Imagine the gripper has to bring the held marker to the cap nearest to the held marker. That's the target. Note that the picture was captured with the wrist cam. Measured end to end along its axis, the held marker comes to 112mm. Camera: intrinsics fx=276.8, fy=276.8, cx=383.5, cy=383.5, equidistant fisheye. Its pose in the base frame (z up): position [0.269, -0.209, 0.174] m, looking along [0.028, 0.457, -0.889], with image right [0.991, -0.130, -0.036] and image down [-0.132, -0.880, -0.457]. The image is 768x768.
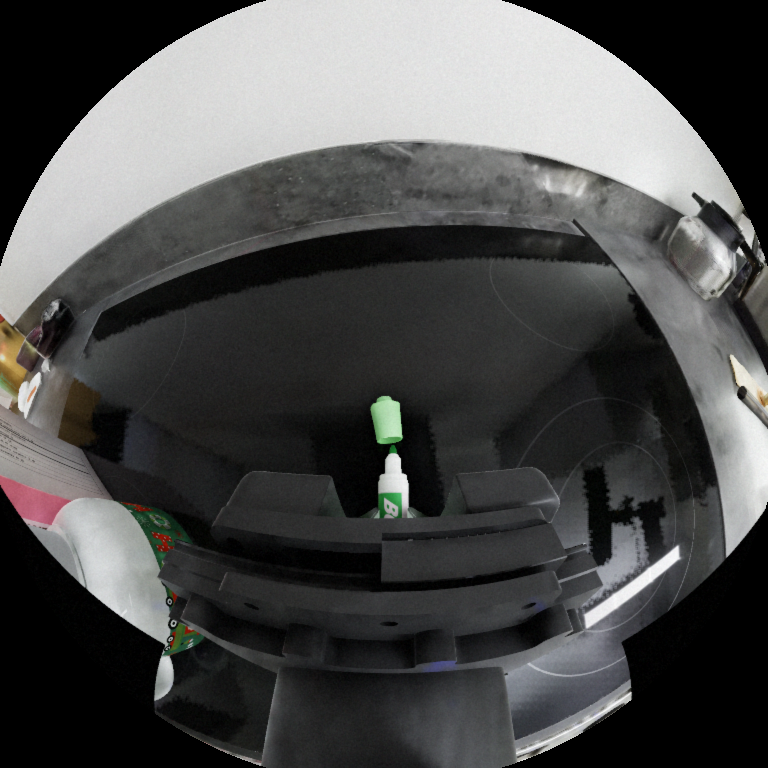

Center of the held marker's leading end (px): (392, 445)
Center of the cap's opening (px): (389, 440)
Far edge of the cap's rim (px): (390, 443)
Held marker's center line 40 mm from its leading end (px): (393, 510)
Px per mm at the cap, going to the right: 1.6
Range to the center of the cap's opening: 17.0 cm
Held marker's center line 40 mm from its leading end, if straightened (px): (402, 509)
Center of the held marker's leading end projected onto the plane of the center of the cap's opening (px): (392, 440)
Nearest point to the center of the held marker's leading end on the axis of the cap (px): (390, 444)
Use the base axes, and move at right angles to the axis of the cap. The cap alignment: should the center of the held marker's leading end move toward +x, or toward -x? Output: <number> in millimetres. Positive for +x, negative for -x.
-1.5
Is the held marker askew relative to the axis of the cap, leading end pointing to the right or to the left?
Right
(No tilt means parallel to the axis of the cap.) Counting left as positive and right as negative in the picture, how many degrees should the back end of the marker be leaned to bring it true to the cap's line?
-7°
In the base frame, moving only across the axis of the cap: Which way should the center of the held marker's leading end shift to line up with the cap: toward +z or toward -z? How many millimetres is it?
Can't tell exactly from this view: probably between 1.0 mm -z and 9.0 mm +z. I'd look again from closer, or from another side.
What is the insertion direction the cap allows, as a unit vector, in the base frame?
[0.00, 1.00, 0.00]
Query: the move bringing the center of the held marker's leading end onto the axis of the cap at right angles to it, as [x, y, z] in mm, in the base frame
[-1.5, 0.0, 1.7]
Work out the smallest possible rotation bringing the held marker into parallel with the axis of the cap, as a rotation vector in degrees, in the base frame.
[2, 0, 7]
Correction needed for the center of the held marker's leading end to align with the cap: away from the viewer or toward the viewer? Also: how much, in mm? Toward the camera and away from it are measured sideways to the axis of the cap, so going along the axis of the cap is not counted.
Hard to tell from this view: somewhere between 9.0 mm toward and 1.0 mm away. A closer look or another angle would help.
